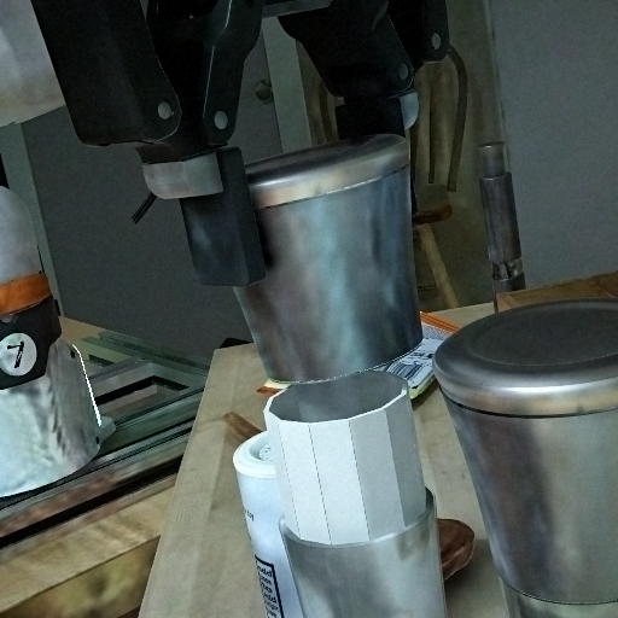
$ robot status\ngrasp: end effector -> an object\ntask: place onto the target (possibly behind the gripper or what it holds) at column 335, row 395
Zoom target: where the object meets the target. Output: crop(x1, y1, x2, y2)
crop(160, 60, 540, 440)
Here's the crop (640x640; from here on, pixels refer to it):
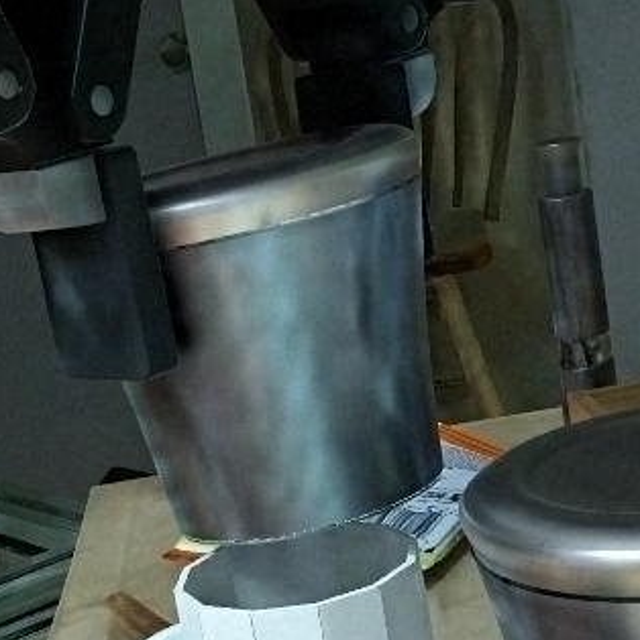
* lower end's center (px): [310, 497]
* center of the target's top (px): [296, 564]
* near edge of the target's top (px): [303, 608]
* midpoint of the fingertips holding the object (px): [263, 347]
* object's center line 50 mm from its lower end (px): [244, 225]
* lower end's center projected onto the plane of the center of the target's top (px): [318, 537]
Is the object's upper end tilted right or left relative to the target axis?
left
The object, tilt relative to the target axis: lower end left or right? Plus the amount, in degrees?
right, 3.4°
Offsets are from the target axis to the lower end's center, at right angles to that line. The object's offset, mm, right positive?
4.6 mm
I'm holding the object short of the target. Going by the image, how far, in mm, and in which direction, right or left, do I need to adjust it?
4.6 mm, left
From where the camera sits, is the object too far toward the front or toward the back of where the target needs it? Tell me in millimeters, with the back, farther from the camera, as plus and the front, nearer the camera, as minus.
+12.1 mm
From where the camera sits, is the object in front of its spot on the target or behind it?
behind
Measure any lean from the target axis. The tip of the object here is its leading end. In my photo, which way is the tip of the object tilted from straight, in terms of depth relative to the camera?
Toward the camera
